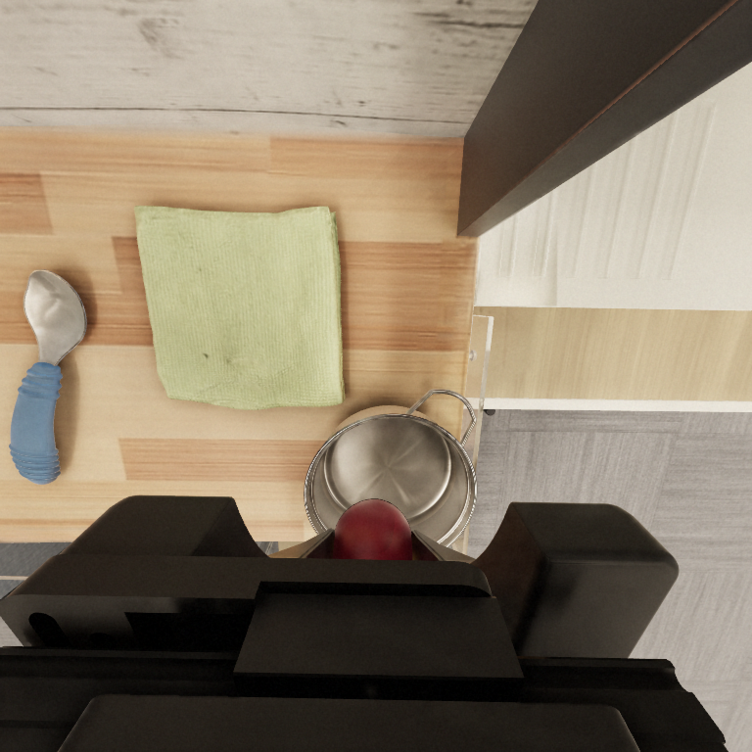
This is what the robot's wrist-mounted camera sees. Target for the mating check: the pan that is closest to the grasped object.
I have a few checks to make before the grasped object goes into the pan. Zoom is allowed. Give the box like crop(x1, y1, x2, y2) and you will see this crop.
crop(160, 270, 530, 640)
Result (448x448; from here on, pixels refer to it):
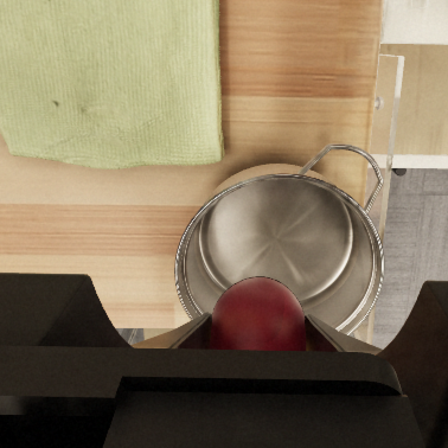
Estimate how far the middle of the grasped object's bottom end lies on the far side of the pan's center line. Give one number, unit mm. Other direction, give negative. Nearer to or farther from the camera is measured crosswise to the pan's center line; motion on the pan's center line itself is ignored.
16.1
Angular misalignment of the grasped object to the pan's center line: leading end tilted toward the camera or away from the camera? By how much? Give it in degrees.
away, 13°
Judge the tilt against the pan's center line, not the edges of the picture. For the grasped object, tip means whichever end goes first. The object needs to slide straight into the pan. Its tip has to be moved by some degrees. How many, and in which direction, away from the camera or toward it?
13 degrees, toward the camera.
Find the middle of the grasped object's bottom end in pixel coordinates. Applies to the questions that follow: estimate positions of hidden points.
(257, 323)
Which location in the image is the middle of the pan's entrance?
(280, 274)
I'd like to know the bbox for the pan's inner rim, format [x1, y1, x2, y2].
[177, 178, 380, 358]
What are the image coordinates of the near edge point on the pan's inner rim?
(276, 178)
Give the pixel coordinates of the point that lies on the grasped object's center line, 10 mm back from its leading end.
(257, 337)
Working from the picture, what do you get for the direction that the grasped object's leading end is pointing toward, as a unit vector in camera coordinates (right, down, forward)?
[0.00, -0.01, 1.00]
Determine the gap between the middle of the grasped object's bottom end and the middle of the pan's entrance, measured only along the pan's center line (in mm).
11.5 mm
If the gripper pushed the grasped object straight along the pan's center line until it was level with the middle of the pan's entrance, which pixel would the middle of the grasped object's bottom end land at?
(257, 304)
